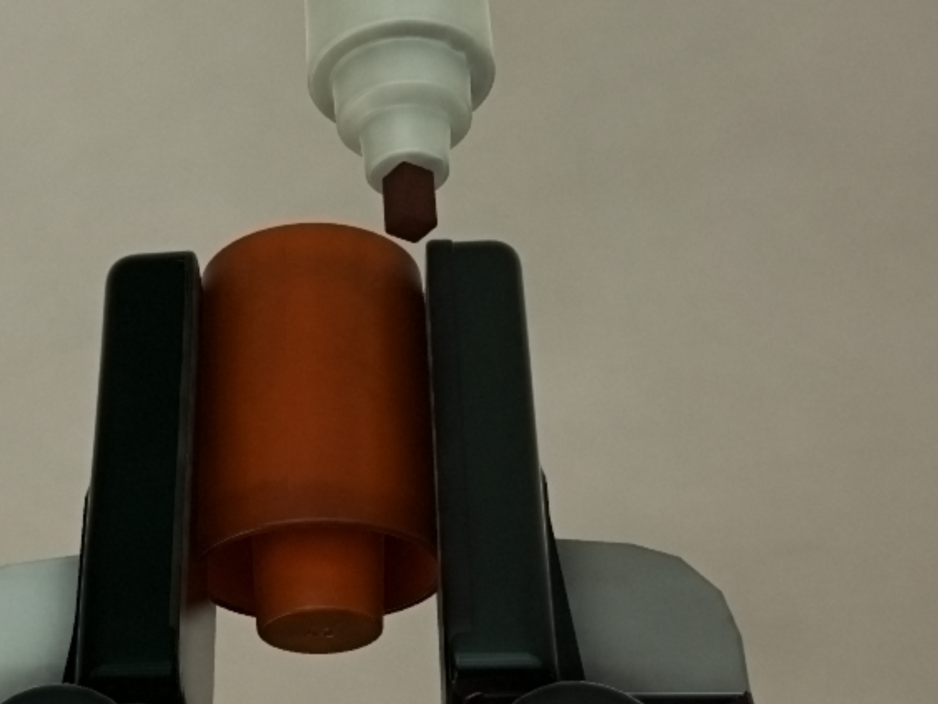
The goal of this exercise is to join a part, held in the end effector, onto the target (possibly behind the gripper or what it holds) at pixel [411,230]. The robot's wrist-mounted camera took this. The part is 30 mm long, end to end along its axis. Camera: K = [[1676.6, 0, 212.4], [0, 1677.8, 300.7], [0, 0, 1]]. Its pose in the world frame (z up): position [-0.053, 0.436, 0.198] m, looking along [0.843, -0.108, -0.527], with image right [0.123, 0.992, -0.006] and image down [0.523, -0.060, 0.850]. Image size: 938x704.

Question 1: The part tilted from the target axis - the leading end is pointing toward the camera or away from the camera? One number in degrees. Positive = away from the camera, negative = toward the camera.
0
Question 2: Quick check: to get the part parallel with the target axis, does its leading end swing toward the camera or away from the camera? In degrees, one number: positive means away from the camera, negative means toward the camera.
0
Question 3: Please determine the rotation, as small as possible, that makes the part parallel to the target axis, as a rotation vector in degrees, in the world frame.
[0, 0, 0]
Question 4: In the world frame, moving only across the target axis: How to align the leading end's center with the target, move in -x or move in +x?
+x
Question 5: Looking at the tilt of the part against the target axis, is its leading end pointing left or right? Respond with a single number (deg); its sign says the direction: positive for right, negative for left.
0
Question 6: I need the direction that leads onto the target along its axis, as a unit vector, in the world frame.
[0.00, 0.00, -1.00]
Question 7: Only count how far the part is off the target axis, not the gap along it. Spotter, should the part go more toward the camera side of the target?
No
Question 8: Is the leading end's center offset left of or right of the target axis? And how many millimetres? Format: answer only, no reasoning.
left, 8.8 mm
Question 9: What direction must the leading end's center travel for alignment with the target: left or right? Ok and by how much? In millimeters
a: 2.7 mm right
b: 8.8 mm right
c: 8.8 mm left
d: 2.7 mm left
b
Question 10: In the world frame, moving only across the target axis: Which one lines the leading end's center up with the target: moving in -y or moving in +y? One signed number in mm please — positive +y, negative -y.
+8.6
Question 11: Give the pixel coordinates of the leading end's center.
(310, 282)
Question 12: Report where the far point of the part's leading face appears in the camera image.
(316, 339)
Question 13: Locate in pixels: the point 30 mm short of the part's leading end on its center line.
(320, 631)
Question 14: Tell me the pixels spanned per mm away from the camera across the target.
6.2
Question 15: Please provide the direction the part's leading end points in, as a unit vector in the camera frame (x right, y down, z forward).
[0.01, -0.85, 0.53]
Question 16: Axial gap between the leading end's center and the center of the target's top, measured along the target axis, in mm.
10.8 mm
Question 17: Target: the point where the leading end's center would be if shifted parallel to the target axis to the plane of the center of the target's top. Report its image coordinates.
(307, 176)
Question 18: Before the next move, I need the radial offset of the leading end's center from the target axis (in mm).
12.7 mm
